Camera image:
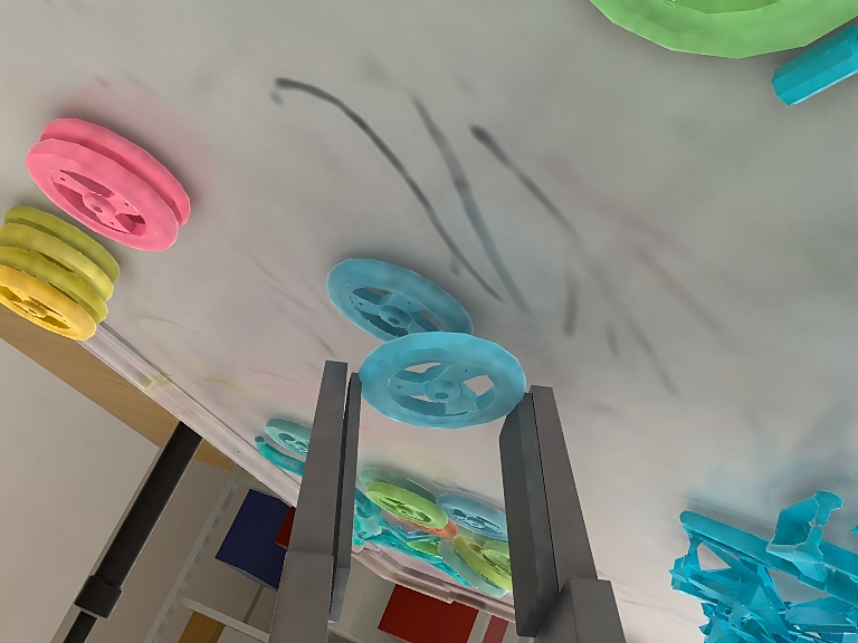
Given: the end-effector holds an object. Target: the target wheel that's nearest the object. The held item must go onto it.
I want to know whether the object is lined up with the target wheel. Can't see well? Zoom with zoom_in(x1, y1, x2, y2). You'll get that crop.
zoom_in(280, 100, 730, 550)
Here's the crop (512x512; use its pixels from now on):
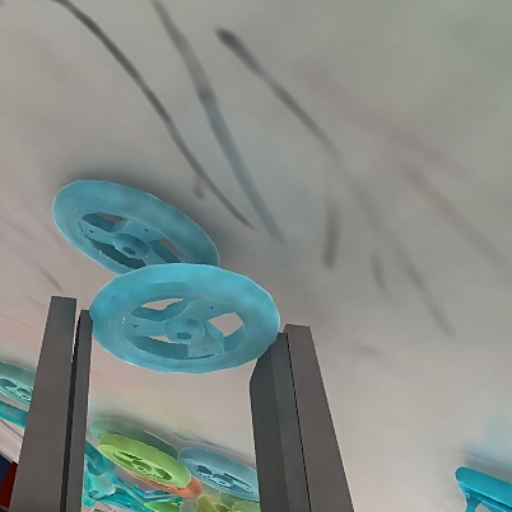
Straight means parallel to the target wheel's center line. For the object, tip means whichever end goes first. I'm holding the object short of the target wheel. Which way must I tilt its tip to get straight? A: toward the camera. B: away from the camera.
A
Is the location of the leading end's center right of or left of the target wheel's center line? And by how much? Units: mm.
12.5 mm right
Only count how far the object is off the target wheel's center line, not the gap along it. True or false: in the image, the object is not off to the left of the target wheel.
True
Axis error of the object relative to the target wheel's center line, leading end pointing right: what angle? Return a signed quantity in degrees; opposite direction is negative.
-18
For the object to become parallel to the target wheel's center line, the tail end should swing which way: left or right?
left
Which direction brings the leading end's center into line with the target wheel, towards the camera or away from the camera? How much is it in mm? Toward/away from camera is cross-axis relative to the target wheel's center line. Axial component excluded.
5.5 mm away
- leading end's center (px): (184, 309)
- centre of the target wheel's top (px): (128, 250)
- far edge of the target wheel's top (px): (118, 279)
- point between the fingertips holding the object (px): (174, 346)
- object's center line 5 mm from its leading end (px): (183, 336)
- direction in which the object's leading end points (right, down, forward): [0.04, -0.83, 0.56]
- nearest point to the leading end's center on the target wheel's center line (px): (110, 287)
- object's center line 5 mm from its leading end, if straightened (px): (172, 335)
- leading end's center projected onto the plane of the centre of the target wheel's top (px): (201, 270)
